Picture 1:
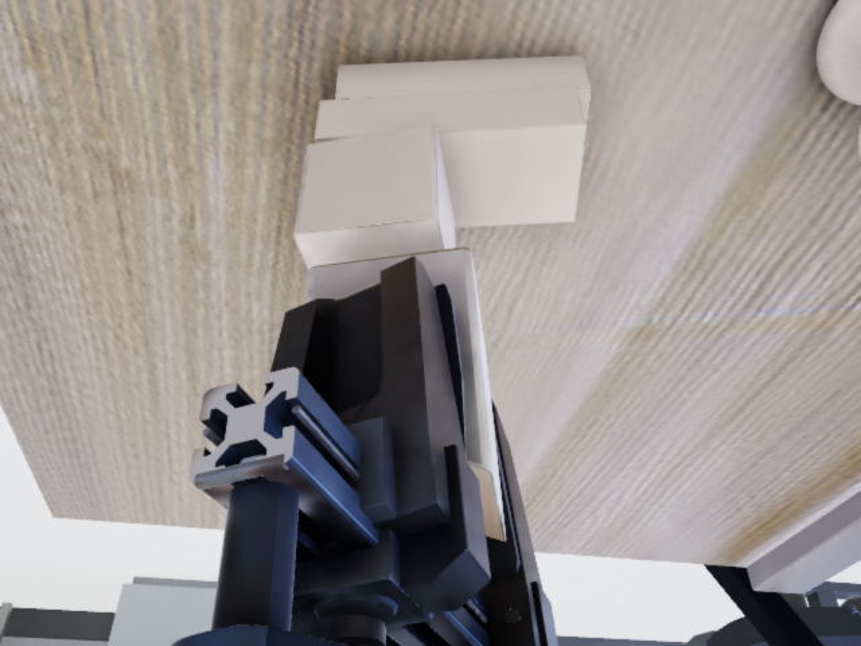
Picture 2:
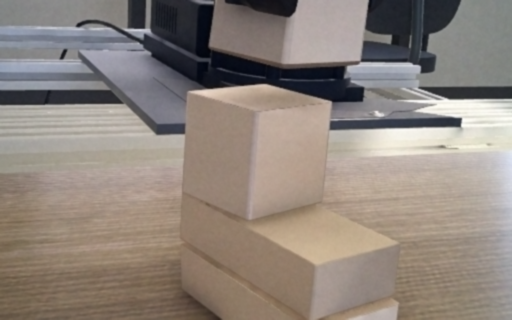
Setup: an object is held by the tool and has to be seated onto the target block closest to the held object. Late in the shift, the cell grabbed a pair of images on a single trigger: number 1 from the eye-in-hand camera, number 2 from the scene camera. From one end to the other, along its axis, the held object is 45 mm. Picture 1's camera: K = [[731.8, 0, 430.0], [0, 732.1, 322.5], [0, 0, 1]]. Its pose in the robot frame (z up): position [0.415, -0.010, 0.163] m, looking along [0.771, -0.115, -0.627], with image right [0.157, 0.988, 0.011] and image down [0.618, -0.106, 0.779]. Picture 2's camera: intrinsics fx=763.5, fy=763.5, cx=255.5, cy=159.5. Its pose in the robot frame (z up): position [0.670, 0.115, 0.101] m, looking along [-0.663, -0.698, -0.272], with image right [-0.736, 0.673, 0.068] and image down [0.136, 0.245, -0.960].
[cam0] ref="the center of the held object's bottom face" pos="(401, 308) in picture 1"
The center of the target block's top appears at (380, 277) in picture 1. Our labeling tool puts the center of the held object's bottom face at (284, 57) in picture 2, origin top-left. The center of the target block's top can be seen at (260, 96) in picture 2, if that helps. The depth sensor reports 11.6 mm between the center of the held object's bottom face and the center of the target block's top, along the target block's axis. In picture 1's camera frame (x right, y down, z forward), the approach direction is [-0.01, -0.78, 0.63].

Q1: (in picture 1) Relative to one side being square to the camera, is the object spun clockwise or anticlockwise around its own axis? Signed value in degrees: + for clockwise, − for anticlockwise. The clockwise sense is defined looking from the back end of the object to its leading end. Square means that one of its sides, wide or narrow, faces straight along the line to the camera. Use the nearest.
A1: -10
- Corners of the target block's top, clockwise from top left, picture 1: (291, 233), (438, 215), (458, 316), (332, 330)
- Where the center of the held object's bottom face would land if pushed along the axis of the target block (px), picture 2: (280, 99)
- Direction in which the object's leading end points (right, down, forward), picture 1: [-0.03, -0.76, 0.64]

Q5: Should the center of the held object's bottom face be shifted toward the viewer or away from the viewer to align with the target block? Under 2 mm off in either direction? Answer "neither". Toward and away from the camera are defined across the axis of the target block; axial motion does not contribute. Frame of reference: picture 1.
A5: Away
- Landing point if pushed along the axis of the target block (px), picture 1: (402, 265)

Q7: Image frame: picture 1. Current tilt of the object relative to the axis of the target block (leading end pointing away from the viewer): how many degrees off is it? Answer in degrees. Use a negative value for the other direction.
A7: 1
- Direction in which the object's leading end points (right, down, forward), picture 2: [-0.10, 0.96, 0.28]
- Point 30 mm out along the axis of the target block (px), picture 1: (375, 399)

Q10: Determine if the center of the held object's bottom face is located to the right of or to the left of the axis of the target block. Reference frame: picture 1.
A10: Right

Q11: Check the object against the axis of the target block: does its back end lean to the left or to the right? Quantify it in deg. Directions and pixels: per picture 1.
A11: 1° right
